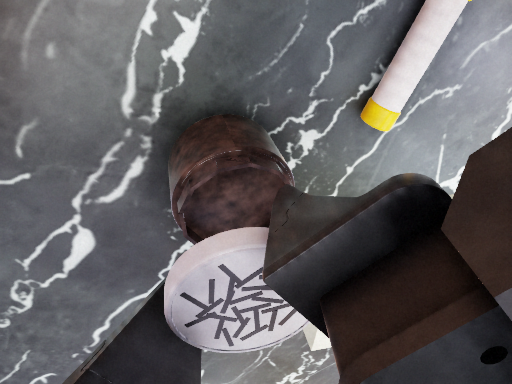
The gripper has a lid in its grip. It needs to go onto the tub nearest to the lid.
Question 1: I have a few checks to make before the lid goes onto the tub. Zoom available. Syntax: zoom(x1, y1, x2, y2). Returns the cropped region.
zoom(120, 124, 380, 384)
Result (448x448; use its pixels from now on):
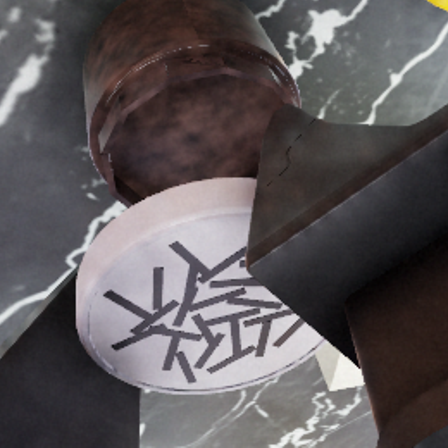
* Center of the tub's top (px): [206, 154]
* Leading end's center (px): [214, 277]
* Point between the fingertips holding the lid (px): [201, 189]
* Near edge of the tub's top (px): [182, 73]
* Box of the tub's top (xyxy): [102, 69, 302, 226]
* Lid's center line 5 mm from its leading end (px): [218, 299]
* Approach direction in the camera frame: [-0.24, -0.60, 0.76]
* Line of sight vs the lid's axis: 50.4°
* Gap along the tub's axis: 27 mm
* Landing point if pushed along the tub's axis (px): [184, 174]
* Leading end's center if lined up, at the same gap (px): [239, 255]
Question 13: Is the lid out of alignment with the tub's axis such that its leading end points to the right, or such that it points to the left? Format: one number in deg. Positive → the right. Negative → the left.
4.3
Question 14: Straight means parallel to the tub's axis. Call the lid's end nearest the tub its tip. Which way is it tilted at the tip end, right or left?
right
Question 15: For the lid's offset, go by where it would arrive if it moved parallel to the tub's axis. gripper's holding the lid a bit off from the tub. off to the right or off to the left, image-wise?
to the left
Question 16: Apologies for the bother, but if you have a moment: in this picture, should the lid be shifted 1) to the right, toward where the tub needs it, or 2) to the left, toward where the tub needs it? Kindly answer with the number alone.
1
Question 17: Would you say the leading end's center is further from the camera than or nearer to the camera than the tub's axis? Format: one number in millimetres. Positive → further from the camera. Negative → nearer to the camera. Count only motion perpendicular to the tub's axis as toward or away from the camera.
4
